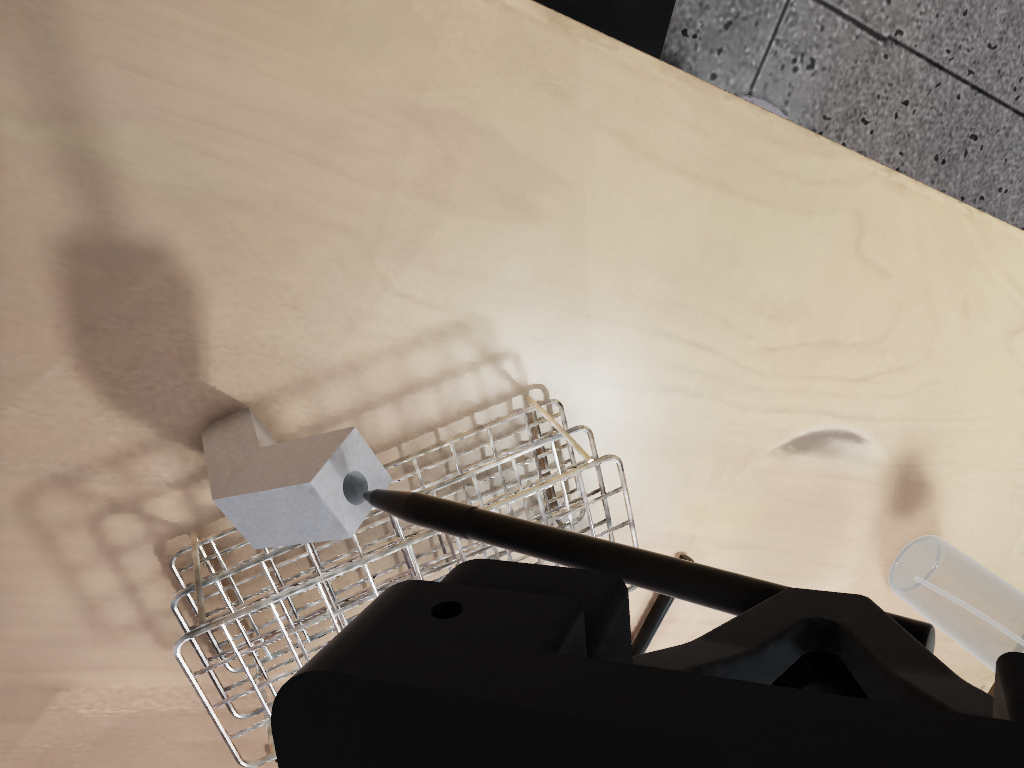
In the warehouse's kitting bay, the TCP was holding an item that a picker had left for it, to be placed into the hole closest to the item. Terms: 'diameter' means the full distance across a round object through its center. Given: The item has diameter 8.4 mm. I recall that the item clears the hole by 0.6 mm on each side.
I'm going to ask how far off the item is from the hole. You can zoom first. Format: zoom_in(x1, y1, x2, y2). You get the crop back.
zoom_in(330, 430, 450, 550)
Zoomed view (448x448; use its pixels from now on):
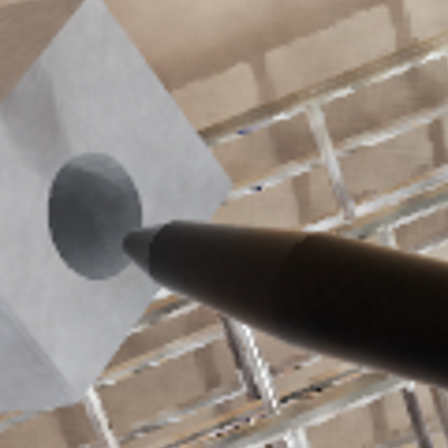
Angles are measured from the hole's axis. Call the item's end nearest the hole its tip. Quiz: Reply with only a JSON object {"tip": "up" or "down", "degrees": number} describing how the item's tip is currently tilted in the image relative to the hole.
{"tip": "up", "degrees": 16}
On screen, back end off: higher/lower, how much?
Lower, 16°
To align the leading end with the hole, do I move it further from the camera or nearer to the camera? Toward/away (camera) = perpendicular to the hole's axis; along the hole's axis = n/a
Further
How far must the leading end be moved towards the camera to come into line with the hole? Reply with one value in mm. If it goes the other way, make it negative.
-0.9
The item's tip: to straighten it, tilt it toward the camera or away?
Toward, by 5°.
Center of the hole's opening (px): (95, 215)
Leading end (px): (130, 242)
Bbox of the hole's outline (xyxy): [47, 151, 142, 280]
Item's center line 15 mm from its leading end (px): (267, 280)
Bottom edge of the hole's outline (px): (104, 280)
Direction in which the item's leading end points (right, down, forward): [-0.76, -0.09, 0.64]
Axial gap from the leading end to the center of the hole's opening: 4.1 mm
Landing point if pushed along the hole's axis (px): (91, 248)
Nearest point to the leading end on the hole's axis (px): (134, 209)
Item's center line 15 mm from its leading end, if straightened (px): (277, 219)
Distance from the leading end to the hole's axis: 2.5 mm
